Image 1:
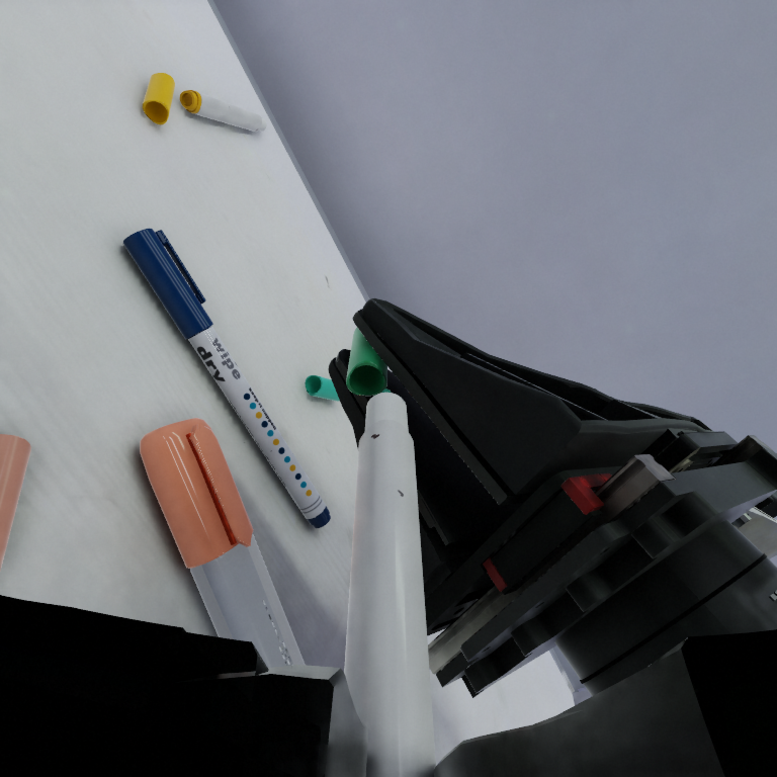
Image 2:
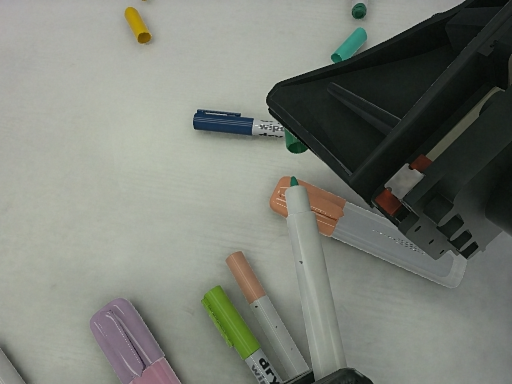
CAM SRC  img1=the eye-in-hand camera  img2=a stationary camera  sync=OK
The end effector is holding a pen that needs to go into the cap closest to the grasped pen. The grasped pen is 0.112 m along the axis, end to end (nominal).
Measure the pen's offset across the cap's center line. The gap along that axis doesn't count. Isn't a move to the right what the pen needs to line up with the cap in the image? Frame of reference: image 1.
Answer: No

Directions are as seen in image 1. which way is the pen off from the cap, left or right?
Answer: right

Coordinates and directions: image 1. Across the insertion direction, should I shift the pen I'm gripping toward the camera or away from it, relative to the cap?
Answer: I should shift it away from the camera.

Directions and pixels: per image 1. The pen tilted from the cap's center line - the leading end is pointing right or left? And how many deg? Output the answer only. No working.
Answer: 1° left

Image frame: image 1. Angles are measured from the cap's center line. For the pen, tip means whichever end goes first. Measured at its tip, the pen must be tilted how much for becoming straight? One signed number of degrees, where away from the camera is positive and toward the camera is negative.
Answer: +5°

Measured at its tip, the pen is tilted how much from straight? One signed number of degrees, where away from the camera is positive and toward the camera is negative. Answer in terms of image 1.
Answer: -5°

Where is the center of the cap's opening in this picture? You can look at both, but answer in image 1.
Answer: [366, 380]

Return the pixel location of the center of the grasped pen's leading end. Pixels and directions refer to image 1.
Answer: [386, 390]

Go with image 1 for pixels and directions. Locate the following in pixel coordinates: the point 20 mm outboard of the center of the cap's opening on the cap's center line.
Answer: [363, 421]

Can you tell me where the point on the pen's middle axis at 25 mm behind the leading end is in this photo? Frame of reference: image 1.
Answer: [386, 463]

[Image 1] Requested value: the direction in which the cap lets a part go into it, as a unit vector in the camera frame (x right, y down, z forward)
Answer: [0.00, -0.53, 0.85]

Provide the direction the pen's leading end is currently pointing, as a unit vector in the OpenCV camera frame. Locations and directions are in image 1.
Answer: [-0.01, -0.60, 0.80]

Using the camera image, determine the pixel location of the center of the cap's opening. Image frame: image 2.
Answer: [298, 147]

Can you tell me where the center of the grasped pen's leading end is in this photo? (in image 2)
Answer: [292, 176]

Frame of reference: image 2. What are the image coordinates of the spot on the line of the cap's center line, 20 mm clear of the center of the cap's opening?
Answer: [303, 185]

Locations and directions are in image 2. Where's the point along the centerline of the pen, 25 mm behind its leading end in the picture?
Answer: [303, 232]

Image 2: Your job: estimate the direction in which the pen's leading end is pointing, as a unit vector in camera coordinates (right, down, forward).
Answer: [-0.14, -0.92, 0.37]

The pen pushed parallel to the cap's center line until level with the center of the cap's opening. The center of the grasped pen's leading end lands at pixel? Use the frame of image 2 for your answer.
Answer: [288, 137]

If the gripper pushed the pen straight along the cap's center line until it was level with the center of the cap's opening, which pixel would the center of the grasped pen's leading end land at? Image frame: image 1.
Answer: [386, 353]
